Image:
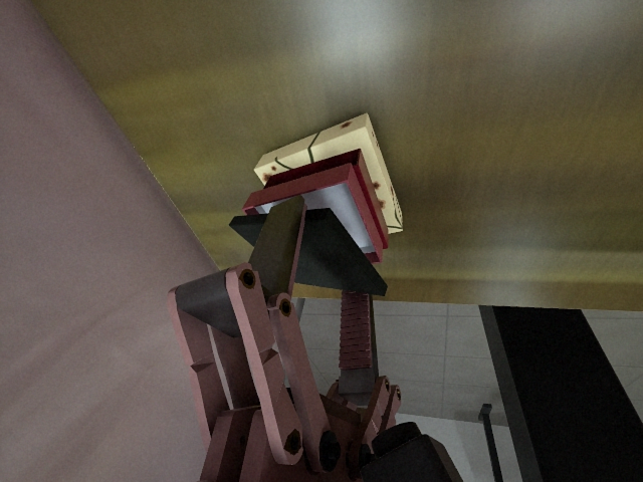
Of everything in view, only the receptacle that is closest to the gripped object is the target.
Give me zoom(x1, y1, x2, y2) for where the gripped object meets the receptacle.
zoom(120, 60, 430, 370)
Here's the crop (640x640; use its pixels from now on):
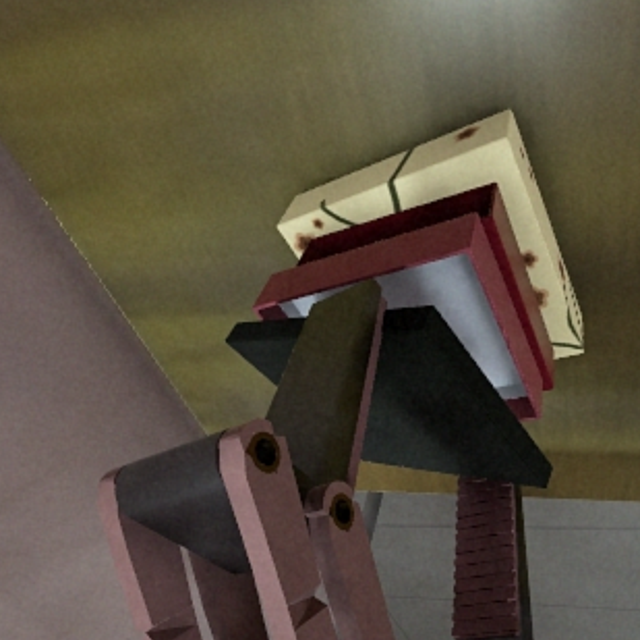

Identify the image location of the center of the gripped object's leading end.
(394, 393)

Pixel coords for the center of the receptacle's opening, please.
(401, 365)

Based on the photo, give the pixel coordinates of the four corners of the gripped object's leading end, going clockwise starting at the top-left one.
(236, 321), (434, 303), (554, 467), (371, 444)

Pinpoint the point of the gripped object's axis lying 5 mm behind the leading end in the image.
(387, 406)

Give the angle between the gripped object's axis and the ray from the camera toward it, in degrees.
66.0°

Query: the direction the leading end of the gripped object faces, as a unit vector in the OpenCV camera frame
[0.38, -0.81, 0.45]

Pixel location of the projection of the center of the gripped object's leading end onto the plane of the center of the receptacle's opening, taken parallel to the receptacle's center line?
(410, 333)

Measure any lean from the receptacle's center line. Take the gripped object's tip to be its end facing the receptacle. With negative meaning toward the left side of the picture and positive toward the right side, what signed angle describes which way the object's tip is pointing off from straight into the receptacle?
+9.6°

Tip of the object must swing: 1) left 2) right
1

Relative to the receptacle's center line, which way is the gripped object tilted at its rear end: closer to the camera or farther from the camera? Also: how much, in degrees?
farther, 16.1°

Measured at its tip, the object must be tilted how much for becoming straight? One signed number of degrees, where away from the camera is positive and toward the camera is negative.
+16.1°

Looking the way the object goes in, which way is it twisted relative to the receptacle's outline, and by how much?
Counterclockwise, 5.4°

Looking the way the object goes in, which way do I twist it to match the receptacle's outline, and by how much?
Clockwise, 5.4°

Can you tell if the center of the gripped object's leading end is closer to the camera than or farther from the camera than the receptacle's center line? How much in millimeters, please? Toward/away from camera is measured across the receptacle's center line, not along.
closer, 17.3 mm
